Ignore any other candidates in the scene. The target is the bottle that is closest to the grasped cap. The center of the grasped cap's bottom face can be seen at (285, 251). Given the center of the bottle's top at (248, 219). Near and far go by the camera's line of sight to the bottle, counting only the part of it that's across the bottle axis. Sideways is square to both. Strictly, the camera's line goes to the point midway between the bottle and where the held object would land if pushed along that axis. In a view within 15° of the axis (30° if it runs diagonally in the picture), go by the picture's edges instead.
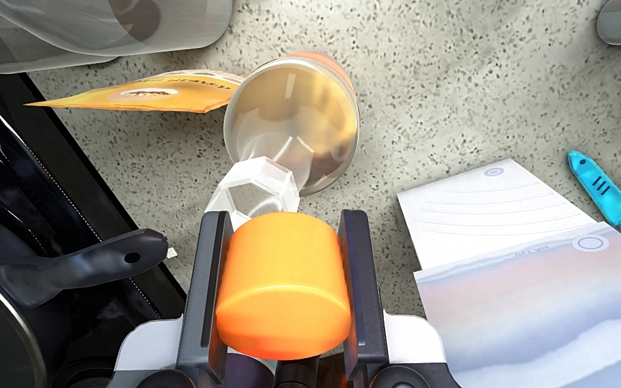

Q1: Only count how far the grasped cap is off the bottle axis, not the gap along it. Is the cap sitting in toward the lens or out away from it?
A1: out
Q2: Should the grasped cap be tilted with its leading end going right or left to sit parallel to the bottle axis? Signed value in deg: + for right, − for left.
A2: 12
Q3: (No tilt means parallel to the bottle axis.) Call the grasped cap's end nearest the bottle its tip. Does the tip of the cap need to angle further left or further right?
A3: Further right
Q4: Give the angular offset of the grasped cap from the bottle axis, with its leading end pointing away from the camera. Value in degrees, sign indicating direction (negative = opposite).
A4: -14
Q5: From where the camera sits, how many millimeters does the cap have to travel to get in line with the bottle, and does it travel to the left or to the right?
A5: 13 mm, to the left
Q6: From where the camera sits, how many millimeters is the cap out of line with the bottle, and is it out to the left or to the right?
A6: 13 mm, to the right
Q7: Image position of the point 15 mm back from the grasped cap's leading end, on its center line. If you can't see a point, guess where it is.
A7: (284, 299)
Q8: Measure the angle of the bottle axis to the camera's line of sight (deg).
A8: 31
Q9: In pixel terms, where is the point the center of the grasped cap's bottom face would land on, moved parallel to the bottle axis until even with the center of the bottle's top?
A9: (289, 236)
